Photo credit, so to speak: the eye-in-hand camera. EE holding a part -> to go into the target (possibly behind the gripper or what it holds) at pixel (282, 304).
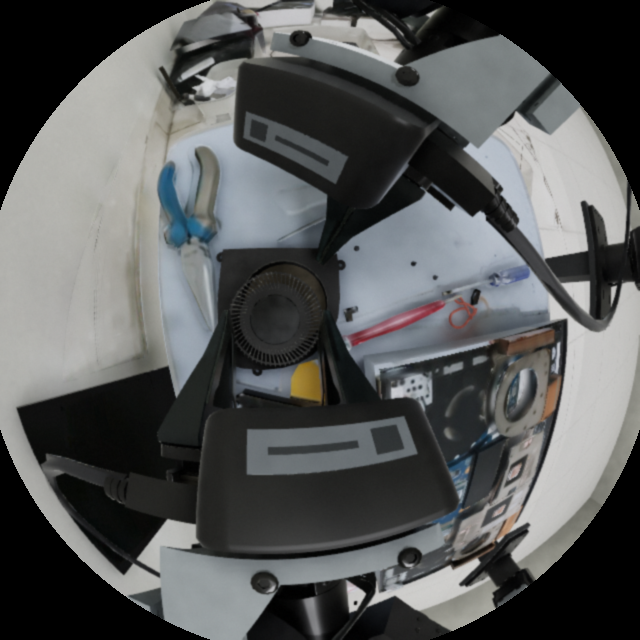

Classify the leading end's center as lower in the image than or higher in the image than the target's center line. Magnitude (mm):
9 mm lower
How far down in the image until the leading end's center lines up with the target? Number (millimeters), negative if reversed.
-9
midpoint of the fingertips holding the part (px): (275, 317)
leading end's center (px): (275, 319)
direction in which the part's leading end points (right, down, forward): [-0.15, -0.09, 0.98]
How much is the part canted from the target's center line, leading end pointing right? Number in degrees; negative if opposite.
-6
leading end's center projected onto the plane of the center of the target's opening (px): (278, 318)
